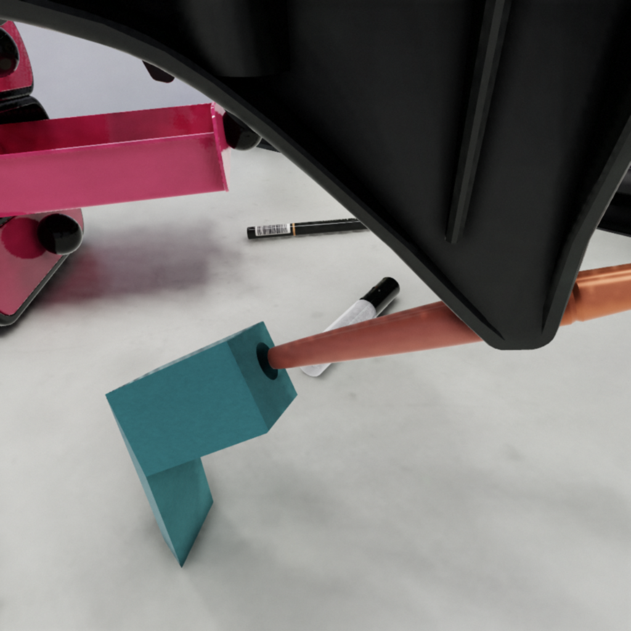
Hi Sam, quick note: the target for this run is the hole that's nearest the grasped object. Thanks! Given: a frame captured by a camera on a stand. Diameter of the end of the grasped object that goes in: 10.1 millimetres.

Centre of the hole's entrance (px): (267, 360)
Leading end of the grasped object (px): (269, 359)
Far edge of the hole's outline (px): (274, 357)
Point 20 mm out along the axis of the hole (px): (329, 335)
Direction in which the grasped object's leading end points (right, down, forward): [-0.91, 0.21, 0.36]
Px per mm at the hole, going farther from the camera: 1.4

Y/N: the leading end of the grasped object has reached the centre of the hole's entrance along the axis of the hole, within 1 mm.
Yes
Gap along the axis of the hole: 1 mm
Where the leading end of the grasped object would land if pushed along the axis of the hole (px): (267, 360)
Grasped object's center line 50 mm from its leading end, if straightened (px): (436, 290)

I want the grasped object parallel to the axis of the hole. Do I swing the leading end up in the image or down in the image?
Down

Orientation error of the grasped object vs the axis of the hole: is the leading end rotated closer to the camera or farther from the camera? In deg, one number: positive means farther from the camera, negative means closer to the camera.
+4.3
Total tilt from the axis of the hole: 10.8 degrees
